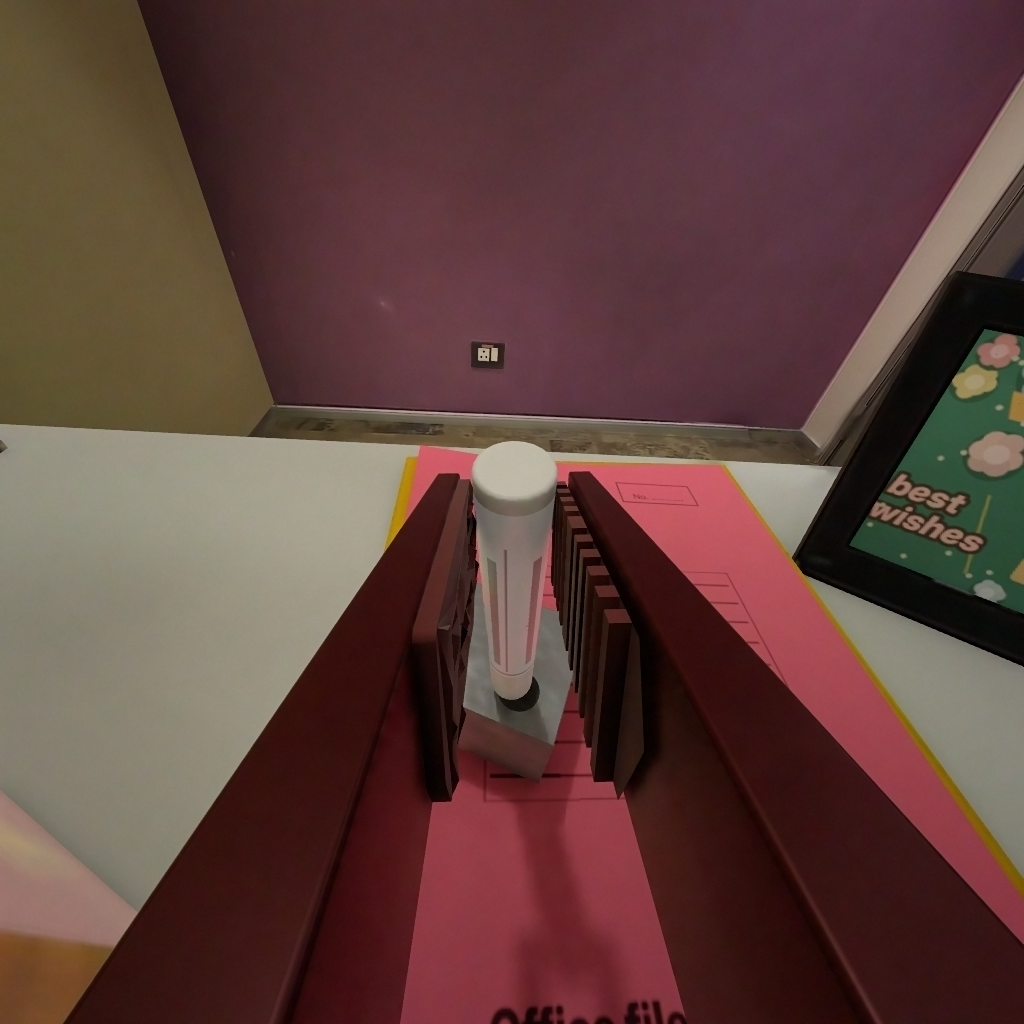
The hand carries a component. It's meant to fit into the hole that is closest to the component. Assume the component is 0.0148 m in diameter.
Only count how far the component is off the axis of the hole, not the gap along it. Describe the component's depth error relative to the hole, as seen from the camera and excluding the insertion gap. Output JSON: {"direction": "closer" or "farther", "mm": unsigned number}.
{"direction": "farther", "mm": 1.2}

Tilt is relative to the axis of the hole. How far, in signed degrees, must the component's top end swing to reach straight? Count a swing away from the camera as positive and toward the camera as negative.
+8.3°

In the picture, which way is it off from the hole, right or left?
left

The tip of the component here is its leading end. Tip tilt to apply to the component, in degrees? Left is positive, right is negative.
+2.8°

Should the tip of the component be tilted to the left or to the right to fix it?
The tip should be tilted to the left.

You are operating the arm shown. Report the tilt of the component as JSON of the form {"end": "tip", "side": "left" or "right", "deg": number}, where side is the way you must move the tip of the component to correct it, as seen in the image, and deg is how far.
{"end": "tip", "side": "left", "deg": 2.8}
